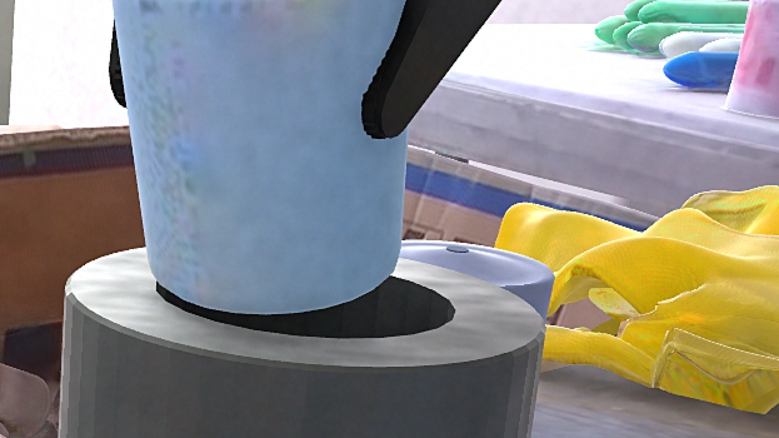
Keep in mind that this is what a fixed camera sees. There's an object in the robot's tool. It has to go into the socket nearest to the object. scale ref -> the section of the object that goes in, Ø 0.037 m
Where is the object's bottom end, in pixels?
(274, 268)
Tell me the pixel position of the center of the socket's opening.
(305, 295)
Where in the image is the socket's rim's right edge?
(455, 308)
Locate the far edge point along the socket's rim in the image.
(306, 261)
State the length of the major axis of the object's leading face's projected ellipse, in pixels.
247 px
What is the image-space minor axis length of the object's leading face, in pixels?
93 px
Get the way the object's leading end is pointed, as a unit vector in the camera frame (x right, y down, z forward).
[0.05, 0.90, 0.43]
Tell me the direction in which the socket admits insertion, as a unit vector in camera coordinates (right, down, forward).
[-0.07, 0.95, 0.29]
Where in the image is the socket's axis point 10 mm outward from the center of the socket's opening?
(311, 223)
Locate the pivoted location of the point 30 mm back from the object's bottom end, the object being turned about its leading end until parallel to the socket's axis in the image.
(294, 41)
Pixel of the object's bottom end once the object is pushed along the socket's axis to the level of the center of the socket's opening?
(271, 297)
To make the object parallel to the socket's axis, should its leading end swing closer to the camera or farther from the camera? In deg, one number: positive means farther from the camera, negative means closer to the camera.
-9
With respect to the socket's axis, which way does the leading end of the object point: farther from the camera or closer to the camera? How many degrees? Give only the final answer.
Farther, 9 degrees
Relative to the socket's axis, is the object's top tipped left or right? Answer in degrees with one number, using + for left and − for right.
6
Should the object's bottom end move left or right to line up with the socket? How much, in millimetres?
Right, 4.5 mm
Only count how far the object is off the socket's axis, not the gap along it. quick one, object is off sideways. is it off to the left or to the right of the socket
to the left
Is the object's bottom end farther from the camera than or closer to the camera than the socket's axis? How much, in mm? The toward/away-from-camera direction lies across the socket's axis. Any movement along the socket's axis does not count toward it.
Closer, 2.8 mm
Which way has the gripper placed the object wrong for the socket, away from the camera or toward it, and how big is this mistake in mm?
Toward the camera, 2.8 mm.
